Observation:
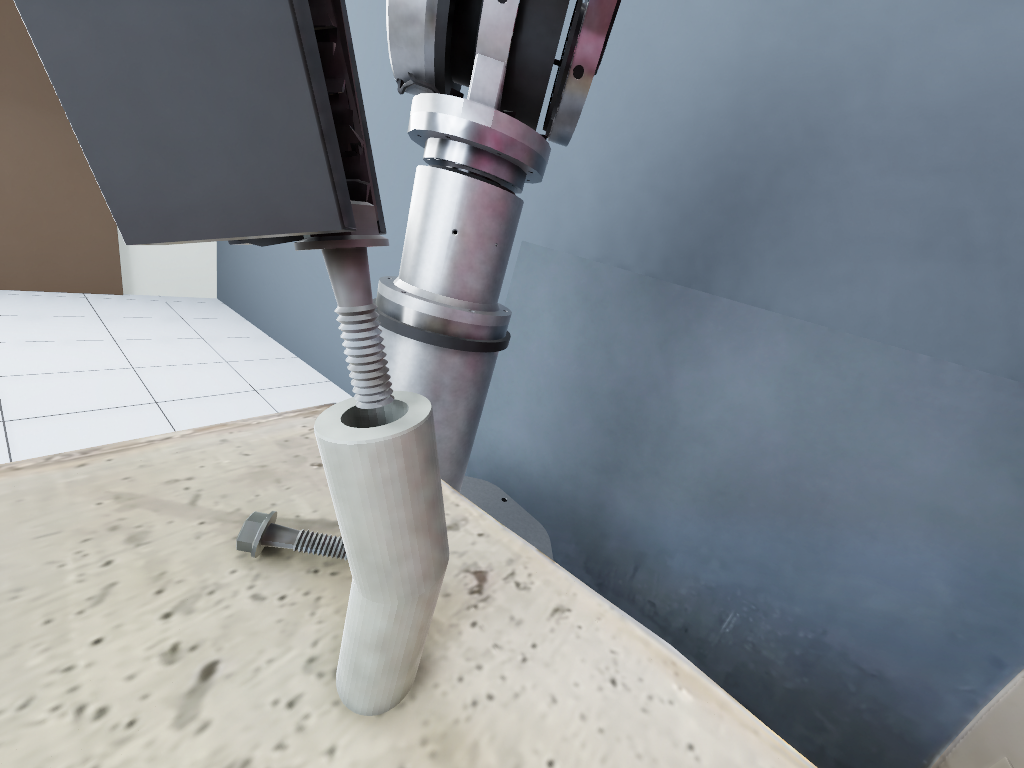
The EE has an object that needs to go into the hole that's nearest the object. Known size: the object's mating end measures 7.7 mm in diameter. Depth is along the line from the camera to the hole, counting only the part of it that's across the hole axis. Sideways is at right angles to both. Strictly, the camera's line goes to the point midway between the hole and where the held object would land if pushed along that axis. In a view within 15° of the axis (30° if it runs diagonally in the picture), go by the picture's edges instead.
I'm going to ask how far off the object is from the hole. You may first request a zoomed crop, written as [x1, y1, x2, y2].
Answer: [310, 250, 550, 490]
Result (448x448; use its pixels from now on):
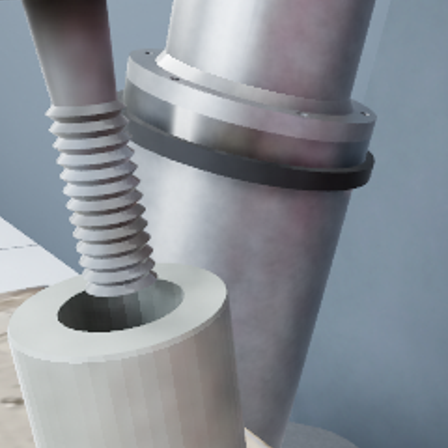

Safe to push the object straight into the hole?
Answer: Yes. It's lined up and straight, so guide it straight in.

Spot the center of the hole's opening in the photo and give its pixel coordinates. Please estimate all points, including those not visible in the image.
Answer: (122, 302)

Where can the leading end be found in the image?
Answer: (122, 281)

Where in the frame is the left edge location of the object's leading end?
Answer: (85, 288)

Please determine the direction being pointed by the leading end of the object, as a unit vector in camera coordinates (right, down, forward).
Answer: [0.05, 0.93, 0.37]

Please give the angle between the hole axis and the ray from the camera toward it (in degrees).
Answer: 66°

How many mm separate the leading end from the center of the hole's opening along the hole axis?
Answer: 2.5 mm

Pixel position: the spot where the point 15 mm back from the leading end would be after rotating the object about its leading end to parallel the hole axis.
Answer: (98, 150)

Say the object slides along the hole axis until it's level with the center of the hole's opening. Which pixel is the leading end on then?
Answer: (125, 301)
